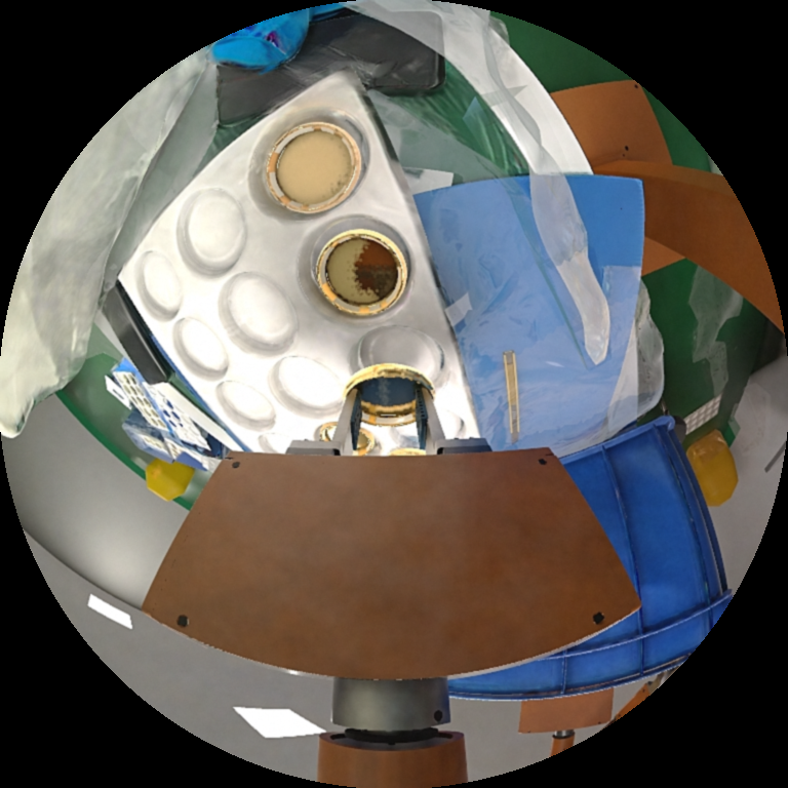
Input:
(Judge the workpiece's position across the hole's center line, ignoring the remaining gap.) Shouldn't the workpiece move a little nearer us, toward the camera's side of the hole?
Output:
No
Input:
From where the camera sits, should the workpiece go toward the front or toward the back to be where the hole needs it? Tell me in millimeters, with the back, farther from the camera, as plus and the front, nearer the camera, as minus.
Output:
+4.7 mm
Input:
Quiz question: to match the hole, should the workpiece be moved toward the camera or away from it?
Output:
Away from it
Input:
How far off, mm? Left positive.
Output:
4.8 mm
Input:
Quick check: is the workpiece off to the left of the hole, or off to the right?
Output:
It's off to the left.
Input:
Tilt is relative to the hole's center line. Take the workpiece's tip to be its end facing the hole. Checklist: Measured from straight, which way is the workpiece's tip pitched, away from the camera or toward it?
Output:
The tip is pitched 9° toward the camera.
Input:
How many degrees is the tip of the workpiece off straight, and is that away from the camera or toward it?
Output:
9°, toward the camera
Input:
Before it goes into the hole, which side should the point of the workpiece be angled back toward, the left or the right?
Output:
It should be angled back toward the right.
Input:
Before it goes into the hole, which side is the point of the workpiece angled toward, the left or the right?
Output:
It's angled toward the left.
